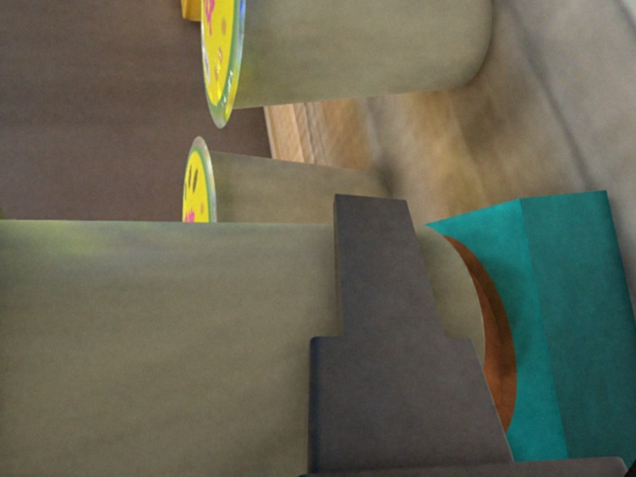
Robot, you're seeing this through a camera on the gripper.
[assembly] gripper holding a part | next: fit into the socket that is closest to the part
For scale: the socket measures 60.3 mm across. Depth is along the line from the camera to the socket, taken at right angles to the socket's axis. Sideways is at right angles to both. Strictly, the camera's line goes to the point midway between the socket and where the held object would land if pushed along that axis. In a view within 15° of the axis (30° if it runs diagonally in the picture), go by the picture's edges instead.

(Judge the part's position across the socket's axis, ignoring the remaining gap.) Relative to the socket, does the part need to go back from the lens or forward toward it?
Back from the lens, 24.7 mm.
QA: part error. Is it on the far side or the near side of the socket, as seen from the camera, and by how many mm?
Near side, 24.7 mm
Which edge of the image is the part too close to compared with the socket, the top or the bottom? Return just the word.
top
